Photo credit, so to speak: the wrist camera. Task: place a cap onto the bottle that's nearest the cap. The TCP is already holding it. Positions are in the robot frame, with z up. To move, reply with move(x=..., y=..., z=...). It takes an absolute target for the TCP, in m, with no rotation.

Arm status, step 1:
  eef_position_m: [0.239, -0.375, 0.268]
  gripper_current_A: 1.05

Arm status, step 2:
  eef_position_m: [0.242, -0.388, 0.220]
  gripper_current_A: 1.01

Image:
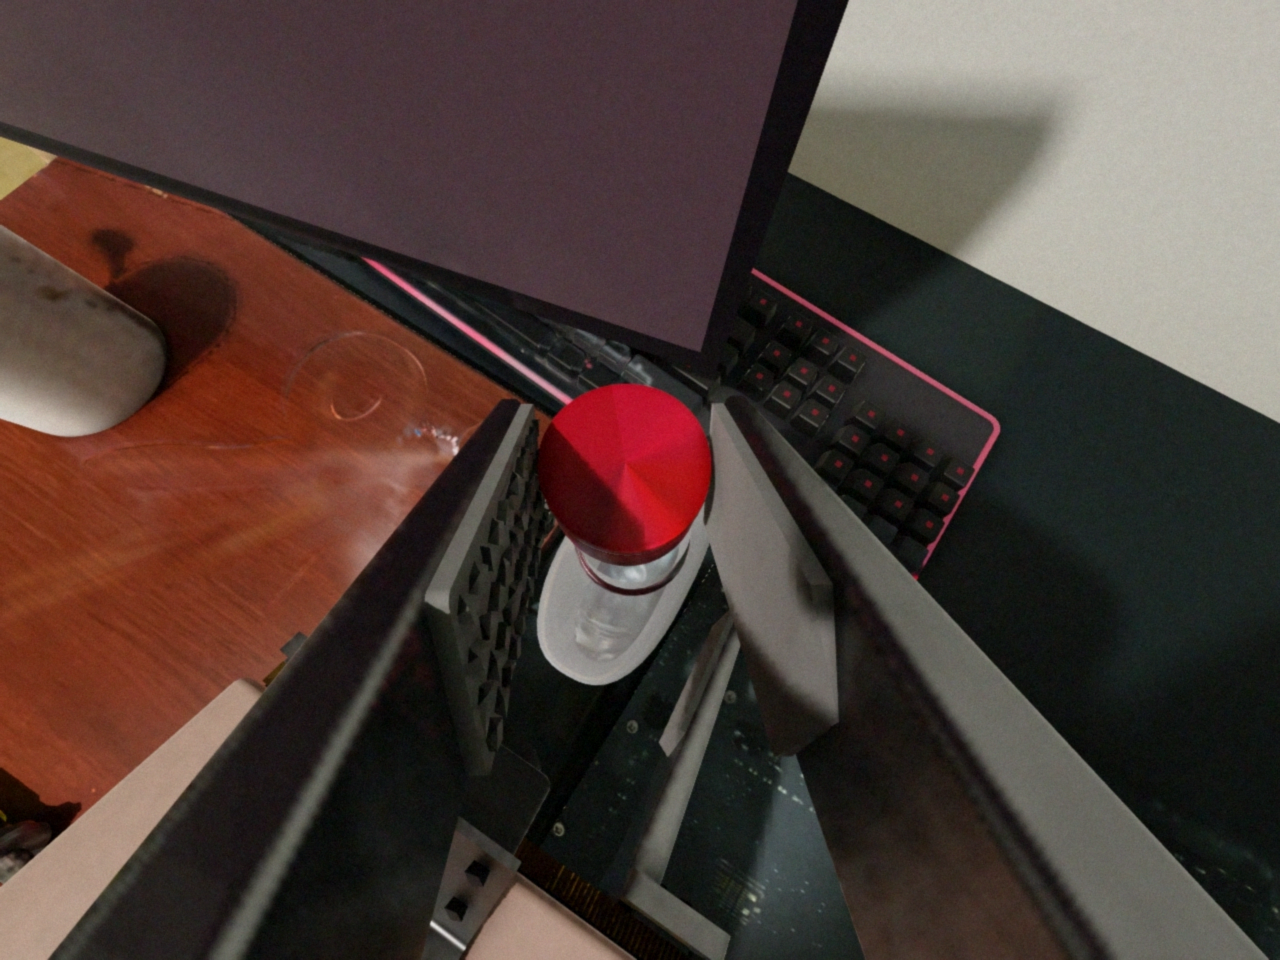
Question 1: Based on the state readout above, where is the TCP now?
[0.242, -0.388, 0.220]

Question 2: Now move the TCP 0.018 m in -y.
move(x=0.242, y=-0.406, z=0.220)
